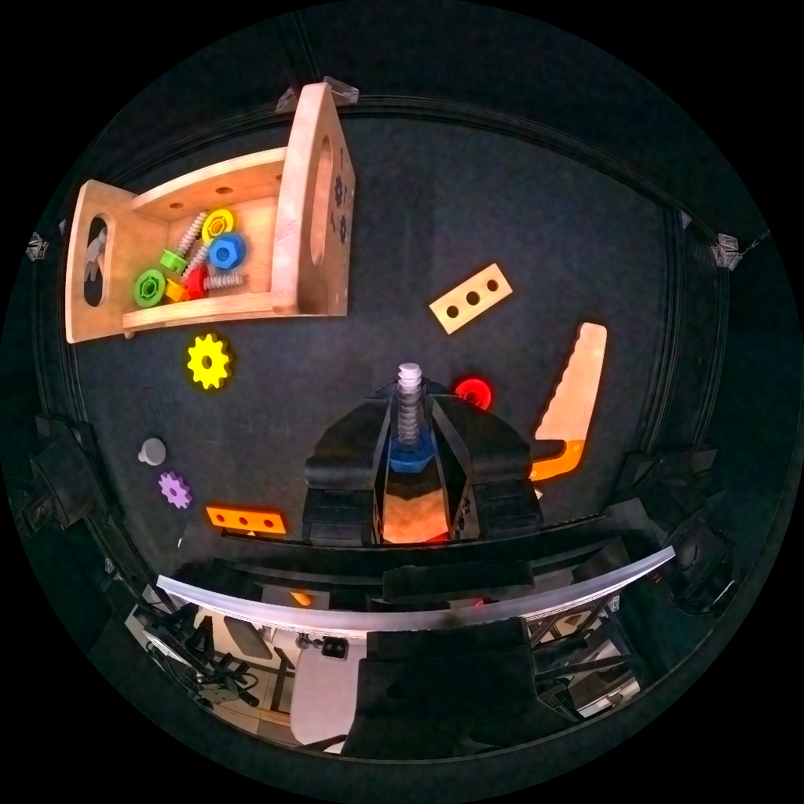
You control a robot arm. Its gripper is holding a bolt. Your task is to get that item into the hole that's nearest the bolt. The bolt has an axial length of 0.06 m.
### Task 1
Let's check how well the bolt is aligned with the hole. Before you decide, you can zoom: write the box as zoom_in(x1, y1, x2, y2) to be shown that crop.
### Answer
zoom_in(320, 300, 520, 500)
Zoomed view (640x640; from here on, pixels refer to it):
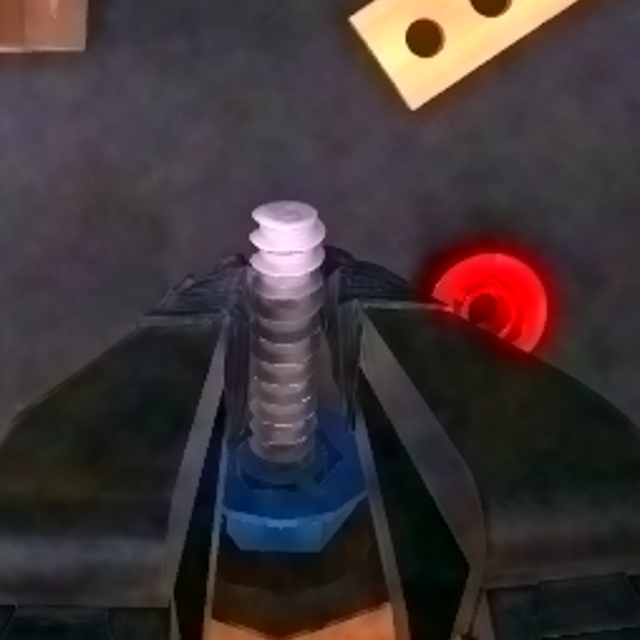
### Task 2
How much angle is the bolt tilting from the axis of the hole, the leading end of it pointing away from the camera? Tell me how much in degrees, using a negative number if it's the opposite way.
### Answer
13
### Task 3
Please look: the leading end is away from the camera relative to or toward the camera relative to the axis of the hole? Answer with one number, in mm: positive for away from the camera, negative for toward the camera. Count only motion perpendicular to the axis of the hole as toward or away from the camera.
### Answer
-3.0
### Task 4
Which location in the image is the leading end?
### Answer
(281, 508)
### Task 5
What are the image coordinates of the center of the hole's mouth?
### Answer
(280, 540)
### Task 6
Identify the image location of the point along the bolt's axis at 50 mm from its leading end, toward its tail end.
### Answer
(286, 270)
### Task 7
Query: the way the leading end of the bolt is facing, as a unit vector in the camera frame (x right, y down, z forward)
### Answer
[-0.01, 0.86, 0.51]
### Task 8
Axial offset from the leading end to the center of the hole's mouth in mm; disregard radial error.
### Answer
9.1 mm
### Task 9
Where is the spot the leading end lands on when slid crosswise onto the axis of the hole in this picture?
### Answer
(281, 500)
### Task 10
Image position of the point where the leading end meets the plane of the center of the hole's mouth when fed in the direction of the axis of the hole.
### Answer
(280, 548)
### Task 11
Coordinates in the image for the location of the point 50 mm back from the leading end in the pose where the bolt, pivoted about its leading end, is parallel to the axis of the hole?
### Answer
(284, 247)
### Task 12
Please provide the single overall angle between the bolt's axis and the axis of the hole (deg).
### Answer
13°
